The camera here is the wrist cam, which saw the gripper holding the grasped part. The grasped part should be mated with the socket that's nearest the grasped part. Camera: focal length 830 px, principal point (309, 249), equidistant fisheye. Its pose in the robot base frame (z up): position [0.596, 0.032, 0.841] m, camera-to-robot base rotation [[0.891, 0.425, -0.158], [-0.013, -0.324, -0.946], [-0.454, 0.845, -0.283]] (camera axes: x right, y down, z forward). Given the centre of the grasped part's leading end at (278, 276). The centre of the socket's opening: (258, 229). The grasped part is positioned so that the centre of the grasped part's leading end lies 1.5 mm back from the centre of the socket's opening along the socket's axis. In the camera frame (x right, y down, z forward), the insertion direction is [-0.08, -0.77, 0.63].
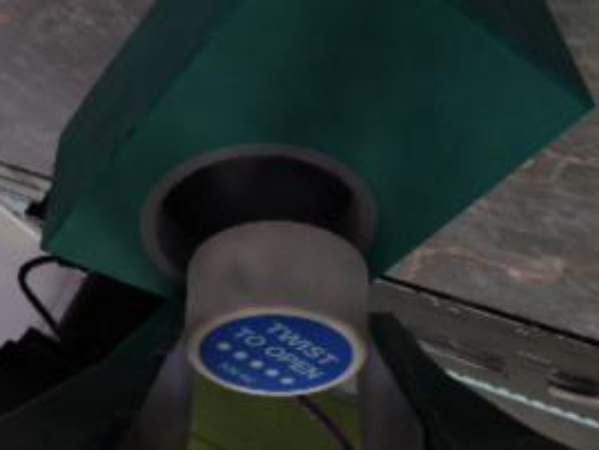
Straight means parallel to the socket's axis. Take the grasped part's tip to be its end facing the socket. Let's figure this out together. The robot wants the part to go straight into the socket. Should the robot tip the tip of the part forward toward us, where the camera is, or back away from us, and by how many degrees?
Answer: Back away from us, 2.0 degrees.

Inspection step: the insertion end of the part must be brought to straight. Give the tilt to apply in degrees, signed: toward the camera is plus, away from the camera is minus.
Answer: -2.0°

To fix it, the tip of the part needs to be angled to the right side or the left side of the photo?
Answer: It needs to be angled to the left side.

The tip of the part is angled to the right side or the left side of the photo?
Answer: It is angled to the right side.

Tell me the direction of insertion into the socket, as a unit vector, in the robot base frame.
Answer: [-0.50, -0.34, -0.80]

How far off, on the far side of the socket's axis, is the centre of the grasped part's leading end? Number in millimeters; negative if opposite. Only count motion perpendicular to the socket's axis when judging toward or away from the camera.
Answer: 10.9

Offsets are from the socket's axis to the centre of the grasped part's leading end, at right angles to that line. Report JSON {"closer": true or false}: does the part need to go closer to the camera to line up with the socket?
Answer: {"closer": true}

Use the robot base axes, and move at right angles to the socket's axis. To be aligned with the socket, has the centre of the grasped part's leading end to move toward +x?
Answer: no

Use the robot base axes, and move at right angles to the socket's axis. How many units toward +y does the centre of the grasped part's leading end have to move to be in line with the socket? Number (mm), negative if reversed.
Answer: 10.4

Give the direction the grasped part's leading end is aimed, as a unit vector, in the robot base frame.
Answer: [-0.43, -0.31, -0.85]

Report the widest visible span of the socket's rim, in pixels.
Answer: 207

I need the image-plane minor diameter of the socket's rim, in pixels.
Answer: 135

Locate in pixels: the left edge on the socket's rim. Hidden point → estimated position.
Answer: (155, 235)

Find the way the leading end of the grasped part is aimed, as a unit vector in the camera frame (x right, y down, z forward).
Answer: [0.00, -0.80, 0.60]

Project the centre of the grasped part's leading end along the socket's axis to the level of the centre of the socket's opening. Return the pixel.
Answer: (277, 270)

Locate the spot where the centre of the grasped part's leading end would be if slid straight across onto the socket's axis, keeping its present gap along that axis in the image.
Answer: (258, 236)
